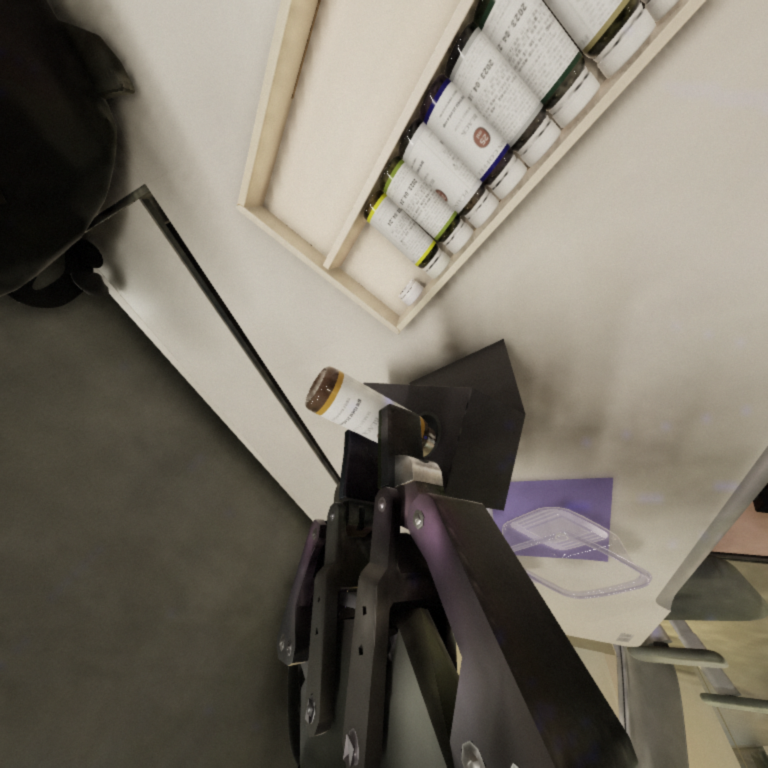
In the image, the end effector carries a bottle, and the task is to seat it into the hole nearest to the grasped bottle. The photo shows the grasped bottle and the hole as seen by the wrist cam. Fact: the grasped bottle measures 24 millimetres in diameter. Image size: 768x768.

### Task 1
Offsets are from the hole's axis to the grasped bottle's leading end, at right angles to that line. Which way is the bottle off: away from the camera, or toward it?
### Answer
toward

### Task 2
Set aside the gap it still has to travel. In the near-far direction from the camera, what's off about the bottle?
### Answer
It's too near the camera.

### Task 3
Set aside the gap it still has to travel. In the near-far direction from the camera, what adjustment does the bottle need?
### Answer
Move it farther from the camera.

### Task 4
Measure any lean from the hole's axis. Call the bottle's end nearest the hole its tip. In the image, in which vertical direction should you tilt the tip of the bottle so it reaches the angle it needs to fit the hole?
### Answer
Up

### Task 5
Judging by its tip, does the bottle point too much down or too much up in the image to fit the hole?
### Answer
down

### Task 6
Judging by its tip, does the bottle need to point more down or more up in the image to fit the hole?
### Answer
up

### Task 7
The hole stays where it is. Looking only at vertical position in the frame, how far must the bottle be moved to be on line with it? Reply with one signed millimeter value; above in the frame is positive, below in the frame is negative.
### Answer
+4.5 mm

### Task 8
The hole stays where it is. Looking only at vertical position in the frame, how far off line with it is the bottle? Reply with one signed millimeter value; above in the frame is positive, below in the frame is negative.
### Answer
-4.5 mm

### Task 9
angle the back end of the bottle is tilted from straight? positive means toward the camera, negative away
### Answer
-5°

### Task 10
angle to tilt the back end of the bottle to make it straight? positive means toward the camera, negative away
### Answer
+5°

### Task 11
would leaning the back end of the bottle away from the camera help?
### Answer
no
